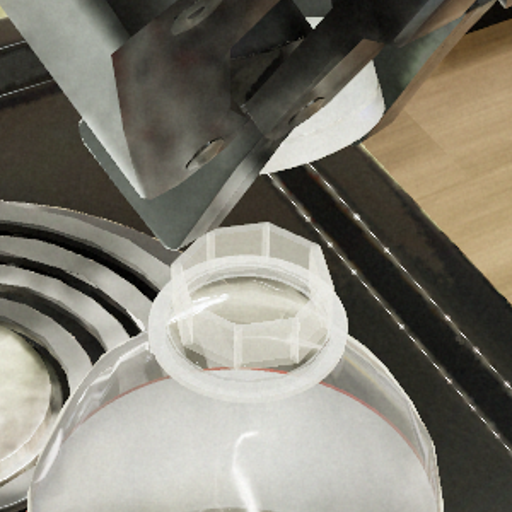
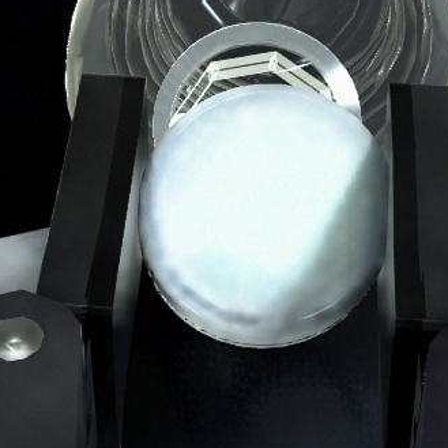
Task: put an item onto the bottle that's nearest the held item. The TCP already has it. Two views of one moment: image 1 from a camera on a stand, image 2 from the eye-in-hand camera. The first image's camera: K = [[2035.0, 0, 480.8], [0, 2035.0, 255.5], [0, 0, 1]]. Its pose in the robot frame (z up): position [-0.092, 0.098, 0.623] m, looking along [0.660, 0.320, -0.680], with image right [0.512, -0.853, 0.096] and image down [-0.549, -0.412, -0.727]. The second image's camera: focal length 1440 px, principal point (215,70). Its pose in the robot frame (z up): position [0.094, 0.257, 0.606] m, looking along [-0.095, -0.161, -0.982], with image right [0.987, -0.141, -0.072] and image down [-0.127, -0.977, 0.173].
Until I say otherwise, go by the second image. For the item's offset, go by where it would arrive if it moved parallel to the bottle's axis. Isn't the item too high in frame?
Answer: No
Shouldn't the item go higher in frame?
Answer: Yes
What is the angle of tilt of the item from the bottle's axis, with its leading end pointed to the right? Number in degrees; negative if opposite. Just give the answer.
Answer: -1.7
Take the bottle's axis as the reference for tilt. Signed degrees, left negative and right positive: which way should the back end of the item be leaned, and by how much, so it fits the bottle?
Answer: -1.7°
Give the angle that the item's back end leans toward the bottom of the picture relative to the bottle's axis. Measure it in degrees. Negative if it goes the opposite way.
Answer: -26.2
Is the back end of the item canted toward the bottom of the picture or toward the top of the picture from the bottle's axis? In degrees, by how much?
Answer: 26.2° up
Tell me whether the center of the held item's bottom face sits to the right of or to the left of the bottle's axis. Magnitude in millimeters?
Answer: 2.2 mm right
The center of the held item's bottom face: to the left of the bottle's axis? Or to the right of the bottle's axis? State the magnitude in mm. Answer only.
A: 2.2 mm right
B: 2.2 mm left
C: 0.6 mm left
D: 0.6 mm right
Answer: A
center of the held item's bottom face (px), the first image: (284,133)
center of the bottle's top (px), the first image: (253,274)
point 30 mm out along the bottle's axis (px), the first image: (257,110)
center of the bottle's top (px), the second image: (255,145)
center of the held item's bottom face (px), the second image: (264,223)
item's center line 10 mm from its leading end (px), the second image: (264,206)
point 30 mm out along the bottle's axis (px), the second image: (243,206)
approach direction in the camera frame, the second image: [0.07, -0.17, 0.98]
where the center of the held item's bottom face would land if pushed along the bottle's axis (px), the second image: (272,167)
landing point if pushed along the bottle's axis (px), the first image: (278,277)
